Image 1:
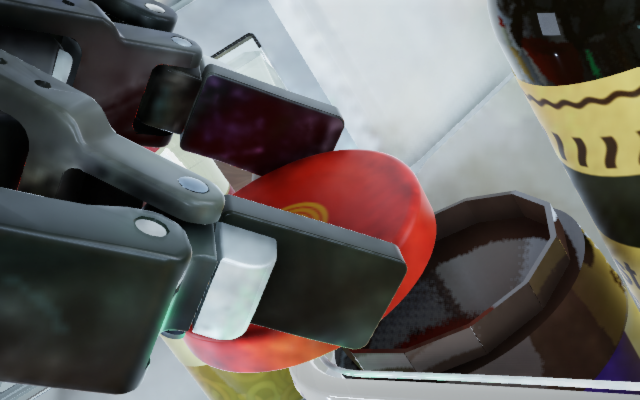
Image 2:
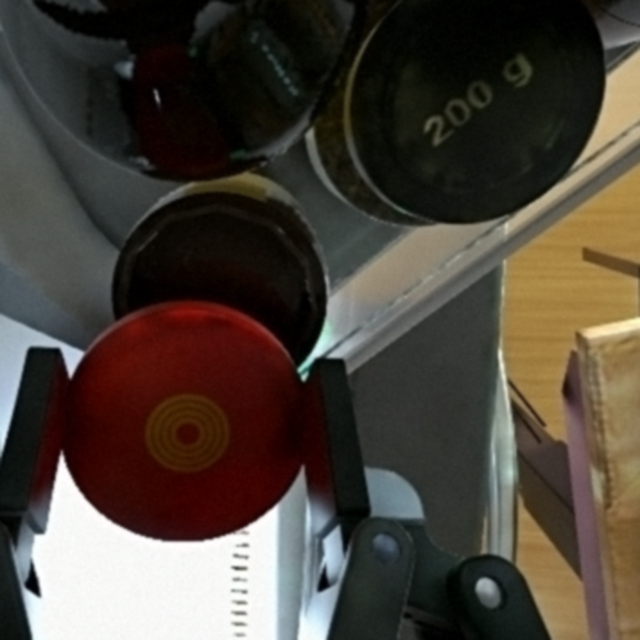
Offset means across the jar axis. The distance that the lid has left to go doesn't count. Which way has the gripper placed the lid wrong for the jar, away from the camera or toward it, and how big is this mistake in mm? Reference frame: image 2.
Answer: Away from the camera, 27 mm.
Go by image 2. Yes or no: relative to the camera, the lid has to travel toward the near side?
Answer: Yes
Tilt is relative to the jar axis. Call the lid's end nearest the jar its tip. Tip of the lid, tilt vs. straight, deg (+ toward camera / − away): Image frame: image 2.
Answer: -7.0°
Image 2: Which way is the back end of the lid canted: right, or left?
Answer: It's canted right.
